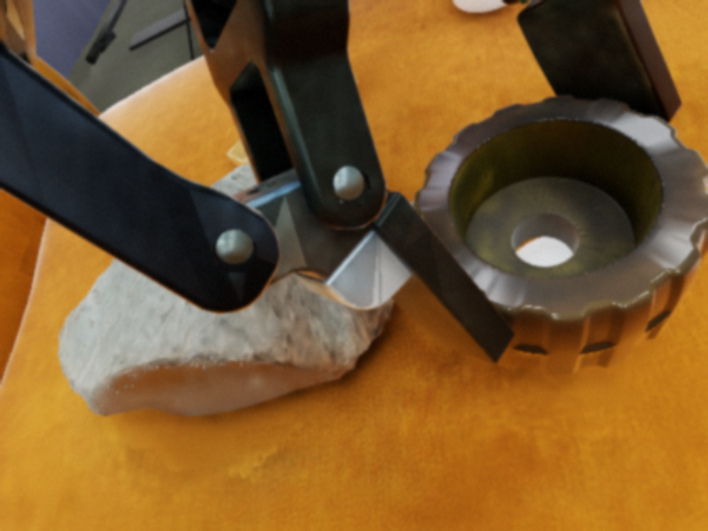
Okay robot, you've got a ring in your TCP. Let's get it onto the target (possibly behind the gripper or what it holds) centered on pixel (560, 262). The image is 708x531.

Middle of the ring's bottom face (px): (542, 262)
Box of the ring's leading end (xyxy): [429, 172, 681, 376]
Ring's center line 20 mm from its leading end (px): (545, 221)
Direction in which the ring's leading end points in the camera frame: [0.33, 0.47, 0.82]
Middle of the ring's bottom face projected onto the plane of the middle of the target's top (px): (544, 276)
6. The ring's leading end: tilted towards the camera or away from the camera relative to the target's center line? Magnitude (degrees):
3° away
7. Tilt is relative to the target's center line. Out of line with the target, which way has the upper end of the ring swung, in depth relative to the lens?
Toward the lens
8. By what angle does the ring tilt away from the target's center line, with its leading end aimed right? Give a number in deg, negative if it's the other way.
-4
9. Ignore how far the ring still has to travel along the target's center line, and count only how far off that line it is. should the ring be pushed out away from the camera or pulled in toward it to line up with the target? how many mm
pushed out away from the camera, 4.1 mm
